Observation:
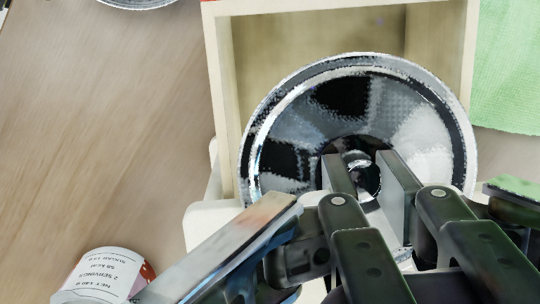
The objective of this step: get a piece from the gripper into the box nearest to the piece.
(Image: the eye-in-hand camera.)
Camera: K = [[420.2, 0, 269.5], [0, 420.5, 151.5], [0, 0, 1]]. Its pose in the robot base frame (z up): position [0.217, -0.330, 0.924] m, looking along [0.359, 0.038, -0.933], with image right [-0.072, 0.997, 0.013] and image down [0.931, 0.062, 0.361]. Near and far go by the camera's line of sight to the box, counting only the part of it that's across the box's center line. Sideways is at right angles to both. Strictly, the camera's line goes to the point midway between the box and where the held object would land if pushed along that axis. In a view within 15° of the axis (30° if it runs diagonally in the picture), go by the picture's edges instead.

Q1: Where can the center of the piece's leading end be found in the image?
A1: [355, 172]

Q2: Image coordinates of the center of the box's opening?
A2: [341, 139]

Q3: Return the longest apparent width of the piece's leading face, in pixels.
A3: 207 px

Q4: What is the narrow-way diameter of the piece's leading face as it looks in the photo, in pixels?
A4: 192 px

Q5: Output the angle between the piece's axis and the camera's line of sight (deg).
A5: 20.9°

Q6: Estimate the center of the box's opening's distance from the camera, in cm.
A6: 19.2 cm

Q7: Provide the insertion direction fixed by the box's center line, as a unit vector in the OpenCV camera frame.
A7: [-0.01, -0.36, 0.93]

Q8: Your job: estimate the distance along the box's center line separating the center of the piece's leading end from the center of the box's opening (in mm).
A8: 18.6 mm

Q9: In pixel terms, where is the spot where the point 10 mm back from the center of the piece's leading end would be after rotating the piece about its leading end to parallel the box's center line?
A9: [360, 183]

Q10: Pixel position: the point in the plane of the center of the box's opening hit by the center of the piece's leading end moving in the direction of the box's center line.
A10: [347, 156]

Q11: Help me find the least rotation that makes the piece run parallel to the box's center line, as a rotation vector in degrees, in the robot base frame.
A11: [-1, 6, 0]

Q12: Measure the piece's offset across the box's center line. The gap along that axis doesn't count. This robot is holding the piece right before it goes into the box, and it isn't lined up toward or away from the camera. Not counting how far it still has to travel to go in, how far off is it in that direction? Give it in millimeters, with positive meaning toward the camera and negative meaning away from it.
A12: -8.7 mm

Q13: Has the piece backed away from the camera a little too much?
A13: Yes

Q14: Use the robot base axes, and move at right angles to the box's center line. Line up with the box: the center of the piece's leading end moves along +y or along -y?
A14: -y

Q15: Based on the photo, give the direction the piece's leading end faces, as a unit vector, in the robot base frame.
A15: [0.11, 0.02, -0.99]

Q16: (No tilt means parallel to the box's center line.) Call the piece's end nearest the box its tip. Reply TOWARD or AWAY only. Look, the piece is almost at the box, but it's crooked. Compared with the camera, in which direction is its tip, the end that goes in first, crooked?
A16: AWAY

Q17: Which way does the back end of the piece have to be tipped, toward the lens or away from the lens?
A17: Away from the lens

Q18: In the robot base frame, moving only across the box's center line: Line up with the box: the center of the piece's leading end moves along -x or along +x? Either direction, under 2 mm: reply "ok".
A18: -x

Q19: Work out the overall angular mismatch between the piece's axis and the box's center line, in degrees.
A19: 6.5°
